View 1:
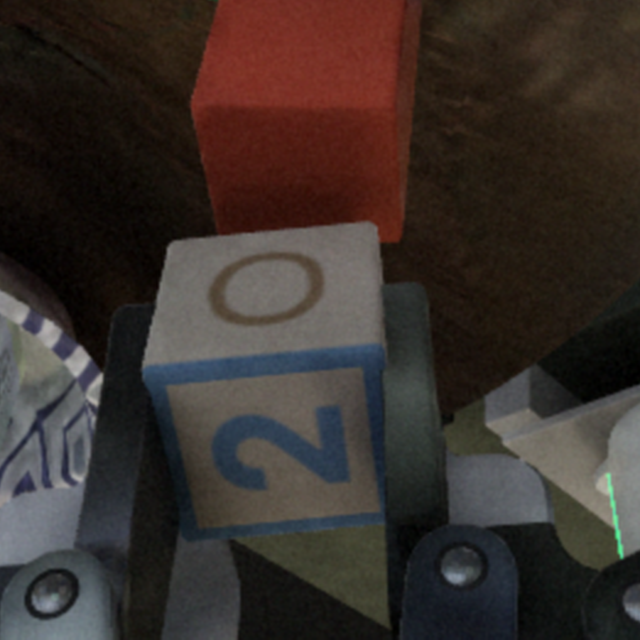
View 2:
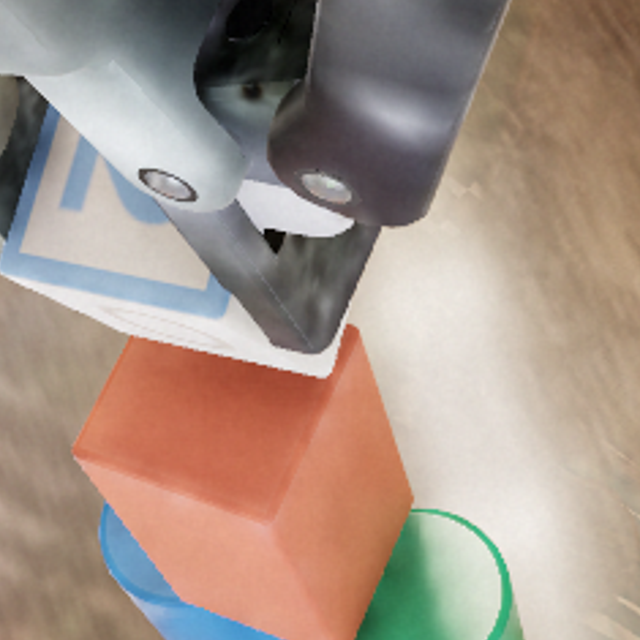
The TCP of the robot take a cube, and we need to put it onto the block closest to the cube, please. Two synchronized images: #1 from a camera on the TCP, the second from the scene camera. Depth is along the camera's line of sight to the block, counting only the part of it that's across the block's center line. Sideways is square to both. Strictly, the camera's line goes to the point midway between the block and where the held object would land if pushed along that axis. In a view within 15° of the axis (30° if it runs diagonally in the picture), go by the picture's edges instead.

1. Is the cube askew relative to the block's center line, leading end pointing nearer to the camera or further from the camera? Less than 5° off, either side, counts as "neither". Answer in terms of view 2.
Further
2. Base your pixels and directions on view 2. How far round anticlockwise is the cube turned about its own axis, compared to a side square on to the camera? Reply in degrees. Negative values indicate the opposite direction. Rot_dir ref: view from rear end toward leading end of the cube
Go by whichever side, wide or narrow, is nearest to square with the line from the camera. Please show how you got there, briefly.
Across its leading end, its midline runs from [224, 356] to [290, 126]
Square to the camera, that would run from [191, 342] to [324, 138]
So it's rolled about 20° anticlockwise
Final answer: 20
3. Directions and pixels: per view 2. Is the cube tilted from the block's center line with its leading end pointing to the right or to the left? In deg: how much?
17° right
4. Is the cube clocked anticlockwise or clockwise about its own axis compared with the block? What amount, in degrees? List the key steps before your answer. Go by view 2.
Across its leading end, its midline runs from [224, 356] to [290, 126]
Matched to the block, that would run from [219, 355] to [295, 127]
So it's rolled about 3° anticlockwise
Final answer: 3° anticlockwise
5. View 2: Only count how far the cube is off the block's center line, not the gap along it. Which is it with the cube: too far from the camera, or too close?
Too far from the camera, 9.3 mm.
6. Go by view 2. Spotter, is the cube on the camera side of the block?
No
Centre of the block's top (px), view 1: [300, 178]
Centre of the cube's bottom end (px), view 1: [285, 312]
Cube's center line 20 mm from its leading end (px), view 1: [280, 398]
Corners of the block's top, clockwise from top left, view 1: [186, 103], [396, 107], [402, 246], [216, 241]
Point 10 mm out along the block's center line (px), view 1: [291, 229]
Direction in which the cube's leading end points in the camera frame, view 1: [-0.04, -0.48, 0.88]
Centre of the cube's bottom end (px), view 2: [257, 240]
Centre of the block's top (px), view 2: [213, 388]
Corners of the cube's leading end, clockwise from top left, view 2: [188, 111], [399, 142], [332, 381], [123, 334]
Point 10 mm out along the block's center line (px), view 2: [195, 353]
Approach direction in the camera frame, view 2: [0.21, 0.44, 0.87]
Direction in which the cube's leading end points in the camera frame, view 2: [0.42, 0.21, 0.88]
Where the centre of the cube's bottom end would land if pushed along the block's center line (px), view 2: [277, 290]
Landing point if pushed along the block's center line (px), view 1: [296, 247]
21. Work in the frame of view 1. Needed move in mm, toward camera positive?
15.9 mm
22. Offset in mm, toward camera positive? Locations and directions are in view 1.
-15.9 mm
